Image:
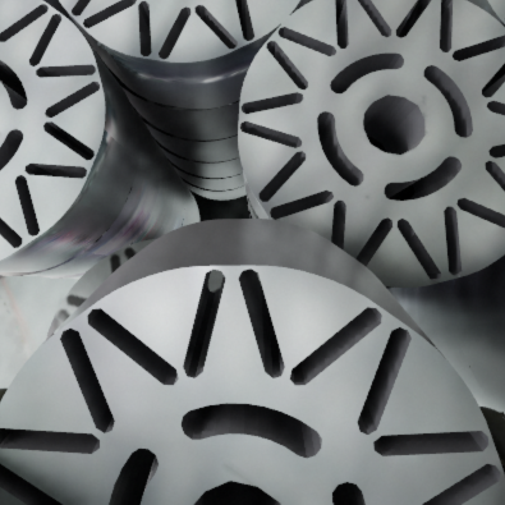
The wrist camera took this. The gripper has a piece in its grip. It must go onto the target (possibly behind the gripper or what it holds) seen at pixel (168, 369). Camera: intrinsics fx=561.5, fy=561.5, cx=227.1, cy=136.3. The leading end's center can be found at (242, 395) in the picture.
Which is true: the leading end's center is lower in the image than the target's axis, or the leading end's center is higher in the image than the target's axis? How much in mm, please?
2 mm higher

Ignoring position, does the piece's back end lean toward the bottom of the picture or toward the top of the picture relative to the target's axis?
Down

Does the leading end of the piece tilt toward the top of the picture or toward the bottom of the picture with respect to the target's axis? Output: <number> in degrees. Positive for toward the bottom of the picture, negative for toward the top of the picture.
-14

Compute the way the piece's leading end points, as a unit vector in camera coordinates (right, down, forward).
[0.05, -0.01, 1.00]

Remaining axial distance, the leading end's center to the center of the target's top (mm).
Can't tell exactly from nearly end-on: about 31 to 50 mm. A look from the side would settle it.

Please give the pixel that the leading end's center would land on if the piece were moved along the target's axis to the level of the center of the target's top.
(247, 363)

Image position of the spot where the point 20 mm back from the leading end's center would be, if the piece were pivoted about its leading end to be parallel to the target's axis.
(239, 418)
